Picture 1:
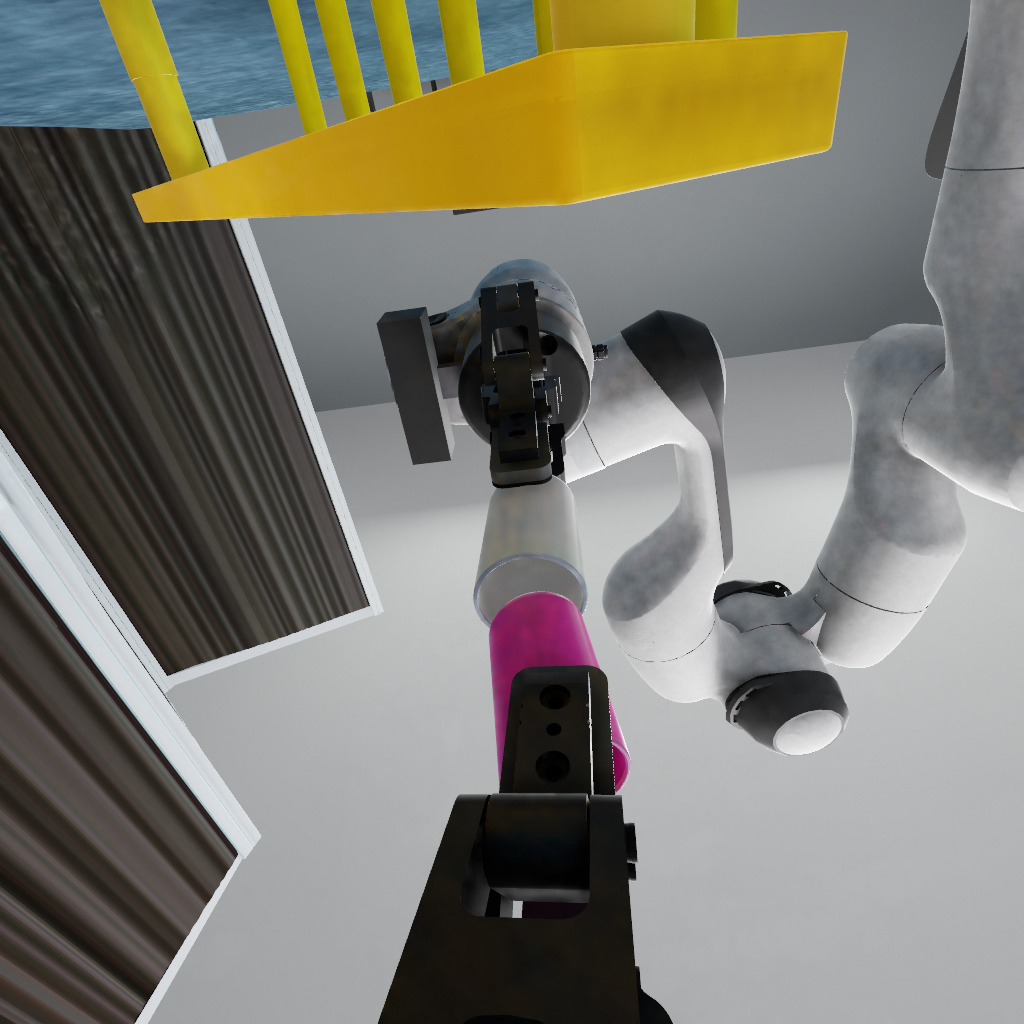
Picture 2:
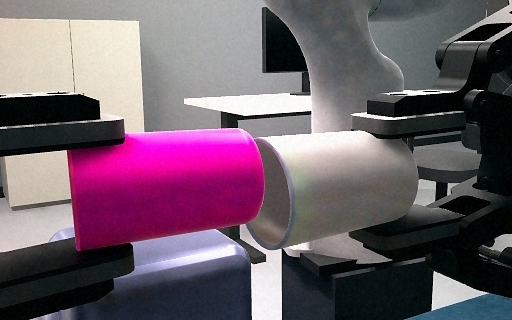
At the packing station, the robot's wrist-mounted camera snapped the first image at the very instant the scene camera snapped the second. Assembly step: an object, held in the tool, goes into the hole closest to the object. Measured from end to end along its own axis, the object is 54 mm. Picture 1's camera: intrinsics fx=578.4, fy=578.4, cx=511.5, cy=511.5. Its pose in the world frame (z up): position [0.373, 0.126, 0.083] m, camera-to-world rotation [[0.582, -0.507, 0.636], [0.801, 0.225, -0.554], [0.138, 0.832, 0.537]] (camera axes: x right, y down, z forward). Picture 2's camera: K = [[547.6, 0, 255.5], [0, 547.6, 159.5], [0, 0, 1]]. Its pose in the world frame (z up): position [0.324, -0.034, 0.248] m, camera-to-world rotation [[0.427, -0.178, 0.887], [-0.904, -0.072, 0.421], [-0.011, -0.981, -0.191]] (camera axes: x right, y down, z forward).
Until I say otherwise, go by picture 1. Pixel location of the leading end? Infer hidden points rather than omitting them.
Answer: [534, 622]

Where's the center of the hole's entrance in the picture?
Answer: [530, 600]

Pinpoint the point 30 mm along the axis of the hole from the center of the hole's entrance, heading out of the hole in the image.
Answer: [532, 674]

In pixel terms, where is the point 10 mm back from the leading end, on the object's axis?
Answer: [540, 645]

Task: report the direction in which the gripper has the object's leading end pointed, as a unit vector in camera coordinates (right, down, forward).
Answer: [-0.15, -0.51, 0.85]

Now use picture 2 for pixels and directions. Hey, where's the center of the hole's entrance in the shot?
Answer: [261, 194]

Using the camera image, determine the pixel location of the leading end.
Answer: [251, 174]

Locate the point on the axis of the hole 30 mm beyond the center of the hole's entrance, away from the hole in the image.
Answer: [172, 208]

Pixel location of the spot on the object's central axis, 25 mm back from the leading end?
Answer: [172, 182]

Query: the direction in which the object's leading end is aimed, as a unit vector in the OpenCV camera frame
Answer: [0.94, -0.09, 0.33]

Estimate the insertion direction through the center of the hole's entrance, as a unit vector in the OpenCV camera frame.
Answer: [0.87, -0.11, 0.48]

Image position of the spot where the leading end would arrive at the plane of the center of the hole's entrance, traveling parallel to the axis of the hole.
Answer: [260, 173]

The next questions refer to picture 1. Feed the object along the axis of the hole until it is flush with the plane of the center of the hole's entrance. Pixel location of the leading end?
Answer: [534, 615]

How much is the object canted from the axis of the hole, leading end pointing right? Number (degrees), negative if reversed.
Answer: -9

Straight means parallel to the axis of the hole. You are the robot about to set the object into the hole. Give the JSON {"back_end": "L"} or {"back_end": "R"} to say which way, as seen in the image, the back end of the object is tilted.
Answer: {"back_end": "R"}

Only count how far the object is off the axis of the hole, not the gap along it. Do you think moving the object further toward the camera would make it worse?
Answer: No

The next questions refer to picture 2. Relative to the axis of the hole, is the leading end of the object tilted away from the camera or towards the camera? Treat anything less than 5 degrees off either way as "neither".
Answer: towards

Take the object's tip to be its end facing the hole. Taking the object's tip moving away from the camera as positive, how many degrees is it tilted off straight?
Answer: -9°
